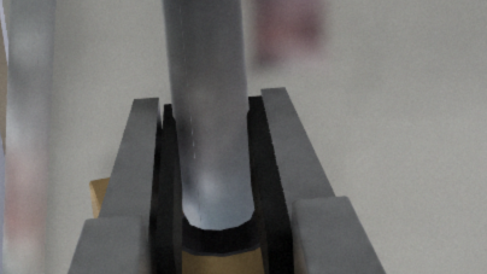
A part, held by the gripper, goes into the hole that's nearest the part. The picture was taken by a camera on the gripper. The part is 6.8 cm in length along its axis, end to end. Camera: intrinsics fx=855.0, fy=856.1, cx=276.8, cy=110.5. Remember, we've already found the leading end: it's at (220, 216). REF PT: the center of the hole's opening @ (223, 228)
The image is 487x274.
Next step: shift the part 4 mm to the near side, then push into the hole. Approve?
Yes. It's already straight, so go ahead.
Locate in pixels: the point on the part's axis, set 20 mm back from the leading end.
(210, 102)
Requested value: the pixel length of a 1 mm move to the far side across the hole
2.9
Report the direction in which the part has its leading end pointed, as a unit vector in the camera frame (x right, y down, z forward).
[0.06, 0.94, 0.34]
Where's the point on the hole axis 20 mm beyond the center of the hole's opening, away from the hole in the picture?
(213, 111)
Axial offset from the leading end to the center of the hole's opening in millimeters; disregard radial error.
0 mm
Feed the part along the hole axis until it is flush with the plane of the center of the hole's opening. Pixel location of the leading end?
(220, 217)
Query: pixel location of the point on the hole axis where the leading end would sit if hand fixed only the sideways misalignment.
(223, 226)
